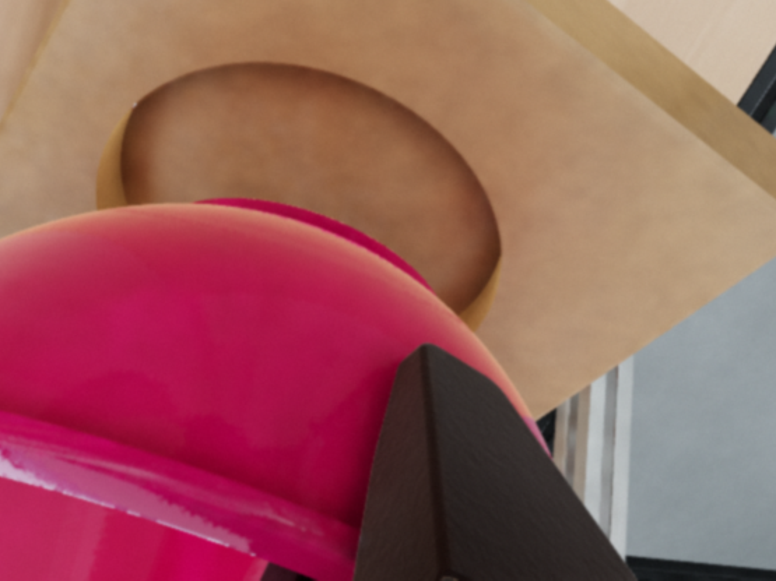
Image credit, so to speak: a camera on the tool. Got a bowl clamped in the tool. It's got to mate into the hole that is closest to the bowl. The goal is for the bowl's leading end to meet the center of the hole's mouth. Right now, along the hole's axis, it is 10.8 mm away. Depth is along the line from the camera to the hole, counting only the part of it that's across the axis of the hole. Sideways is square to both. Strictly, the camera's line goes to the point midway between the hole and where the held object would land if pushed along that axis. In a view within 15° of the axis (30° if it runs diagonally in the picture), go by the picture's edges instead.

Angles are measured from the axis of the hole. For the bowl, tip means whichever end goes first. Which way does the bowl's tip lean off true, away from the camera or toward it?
Toward
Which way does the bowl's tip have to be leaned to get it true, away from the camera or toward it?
Away
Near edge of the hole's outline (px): (358, 81)
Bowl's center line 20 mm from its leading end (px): (254, 405)
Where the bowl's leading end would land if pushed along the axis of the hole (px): (313, 252)
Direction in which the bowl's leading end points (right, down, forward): [0.24, -0.75, 0.62]
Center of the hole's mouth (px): (295, 246)
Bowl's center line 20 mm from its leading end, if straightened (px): (262, 388)
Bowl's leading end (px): (297, 295)
